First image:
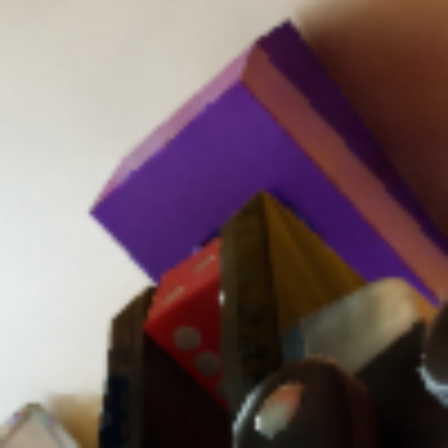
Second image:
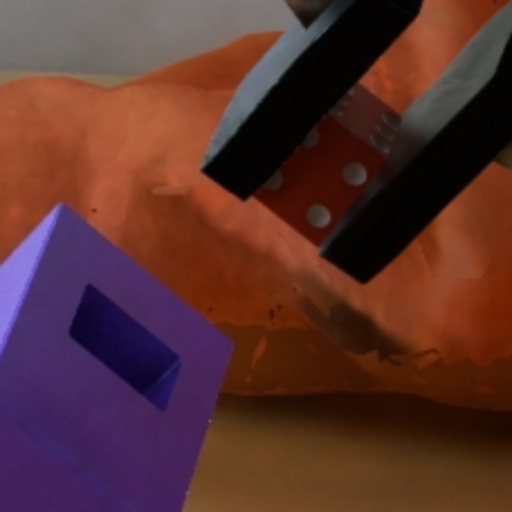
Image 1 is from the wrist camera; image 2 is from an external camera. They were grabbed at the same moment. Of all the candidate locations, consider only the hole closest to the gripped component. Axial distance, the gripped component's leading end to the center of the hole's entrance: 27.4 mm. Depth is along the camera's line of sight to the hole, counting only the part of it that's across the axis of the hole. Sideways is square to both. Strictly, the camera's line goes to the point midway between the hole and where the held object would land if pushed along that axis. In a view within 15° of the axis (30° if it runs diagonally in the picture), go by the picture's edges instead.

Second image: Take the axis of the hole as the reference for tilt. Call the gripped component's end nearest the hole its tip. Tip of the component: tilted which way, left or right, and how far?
3° to the right
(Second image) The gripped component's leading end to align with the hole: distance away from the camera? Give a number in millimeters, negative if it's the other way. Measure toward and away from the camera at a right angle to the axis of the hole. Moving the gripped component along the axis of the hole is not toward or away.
-5
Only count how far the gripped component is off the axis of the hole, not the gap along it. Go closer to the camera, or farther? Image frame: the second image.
Closer.
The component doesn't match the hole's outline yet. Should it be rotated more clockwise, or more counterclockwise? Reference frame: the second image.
It should be rotated more counterclockwise.
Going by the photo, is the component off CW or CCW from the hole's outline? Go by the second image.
It's off 5° CW.
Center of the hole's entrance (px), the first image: [268, 258]
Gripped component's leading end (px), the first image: [247, 289]
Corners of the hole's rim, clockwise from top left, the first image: [190, 253], [272, 183], [346, 263], [264, 330]
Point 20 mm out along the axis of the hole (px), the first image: [260, 311]
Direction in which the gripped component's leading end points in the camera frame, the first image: [0.06, -0.32, 0.94]
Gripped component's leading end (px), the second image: [291, 197]
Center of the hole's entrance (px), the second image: [125, 346]
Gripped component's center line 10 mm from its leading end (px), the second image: [340, 140]
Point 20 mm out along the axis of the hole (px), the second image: [228, 239]
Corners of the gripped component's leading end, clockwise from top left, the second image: [257, 138], [350, 212], [326, 258], [230, 182]
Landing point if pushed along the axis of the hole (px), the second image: [150, 344]
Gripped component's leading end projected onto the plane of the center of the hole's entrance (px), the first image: [260, 219]
